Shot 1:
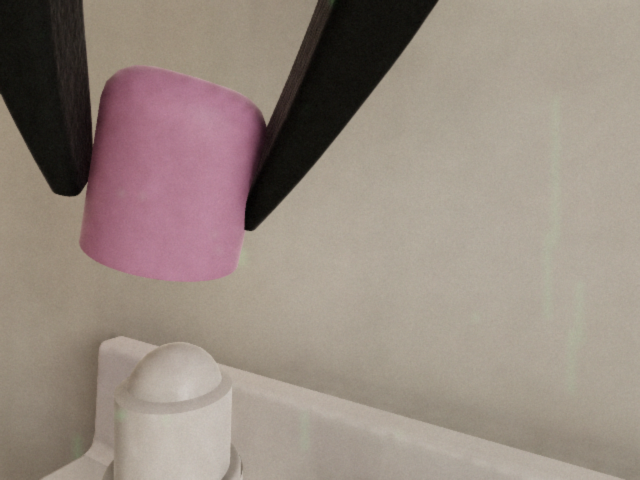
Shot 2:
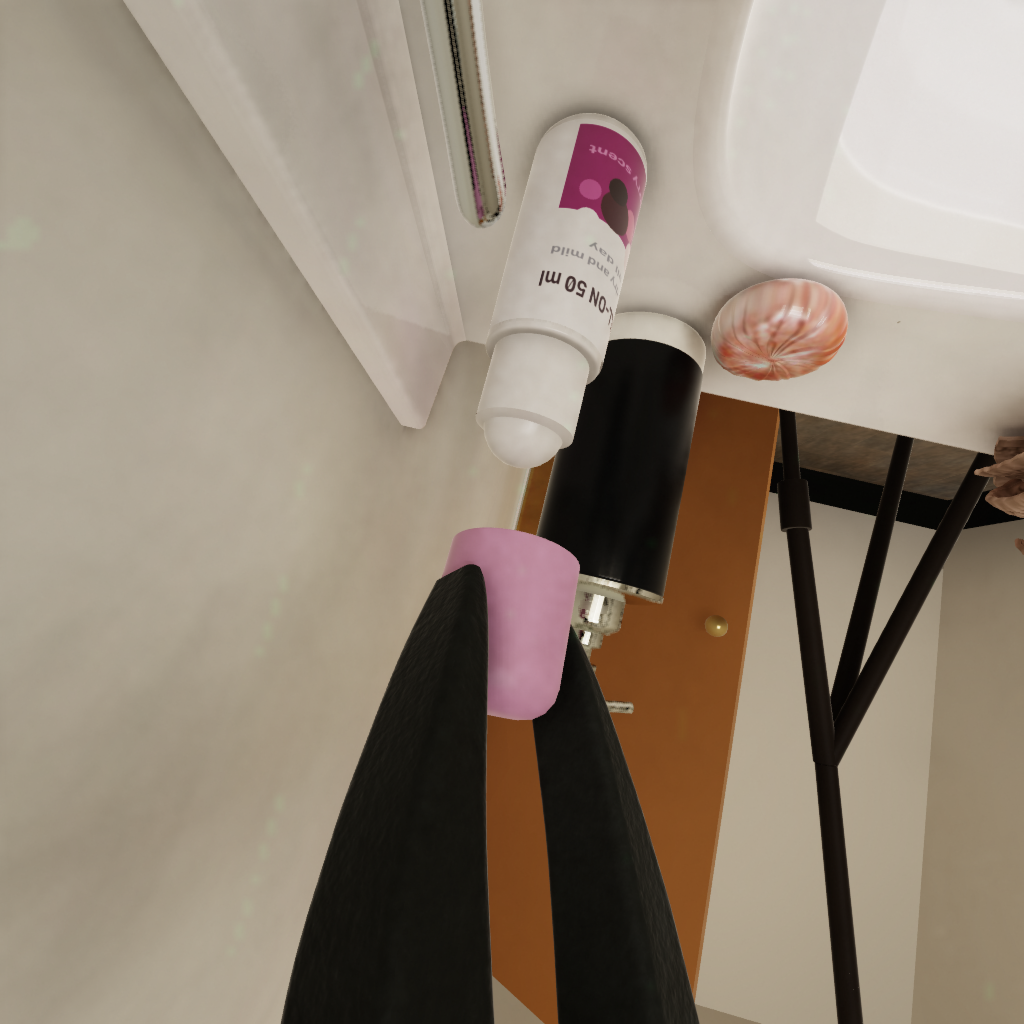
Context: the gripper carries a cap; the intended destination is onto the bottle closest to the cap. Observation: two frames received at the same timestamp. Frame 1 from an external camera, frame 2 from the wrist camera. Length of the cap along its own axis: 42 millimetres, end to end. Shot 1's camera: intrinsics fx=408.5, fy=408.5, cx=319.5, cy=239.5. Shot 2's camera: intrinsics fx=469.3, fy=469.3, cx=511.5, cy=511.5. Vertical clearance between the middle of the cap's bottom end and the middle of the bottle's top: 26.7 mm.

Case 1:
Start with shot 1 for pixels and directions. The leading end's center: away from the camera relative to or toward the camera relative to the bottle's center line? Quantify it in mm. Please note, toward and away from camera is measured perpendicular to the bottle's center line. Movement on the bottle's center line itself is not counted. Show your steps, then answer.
Shot 1: leading end at [164, 251], bottle at [176, 345]
Shot 2: leading end at [515, 556], bottle at [515, 465]
Let g be the gap along the axis, d the offset away from shot 1's camera, and s the offset to the right in shot 1
s ≈ -3.2 mm
In shot 1 it looks 23.0 mm out along the axis: 0.94 g + 0.34 d = 23.0
In shot 2 it looks 6.4 mm across the axis (right is positive): -0.62 d - 0.78 s = 6.4
Solving: g = 26.7 mm, d = -6.3 mm
Answer: 6.3 mm toward
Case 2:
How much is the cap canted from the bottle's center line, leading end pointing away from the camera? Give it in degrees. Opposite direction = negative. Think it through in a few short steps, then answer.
If it were straight, the cap would be seen about 82° from end-on
It's seen about 70° from end-on
Its tail end leans 82 - 70 = 12° toward the camera, so its leading end points away from the camera
Answer: 12
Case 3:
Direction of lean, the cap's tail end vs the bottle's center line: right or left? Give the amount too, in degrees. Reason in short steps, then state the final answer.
Leading end at [164, 251]
30 mm back along its center line: [186, 130]
If it were straight, that would be at [165, 127]
The difference has a component of 21.5 px right
At about 4.51 px/mm, that's 21.5 / 4.51 = 4.8 mm
Its tail end leans asin(4.8 / 30) = 9° that way, so its leading end points left
Answer: 9 degrees right
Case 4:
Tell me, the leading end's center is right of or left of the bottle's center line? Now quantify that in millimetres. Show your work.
Leading end at [164, 251], bottle at [176, 345]
Gap along the axis ≈ 26.7 mm
Pushed straight on, it lands at [162, 355]
Its miss has a component of 13.1 px left
Scale that way ≈ 4.06 px/mm
Offset = 13.1 / 4.06 = 3.2 mm
Answer: 3.2 mm left
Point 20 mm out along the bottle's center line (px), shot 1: [177, 272]
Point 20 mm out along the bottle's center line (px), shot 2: [498, 529]
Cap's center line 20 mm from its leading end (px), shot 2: [499, 625]
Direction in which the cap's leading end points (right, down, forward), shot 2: [0.21, -0.88, 0.43]
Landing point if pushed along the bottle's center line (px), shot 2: [536, 468]
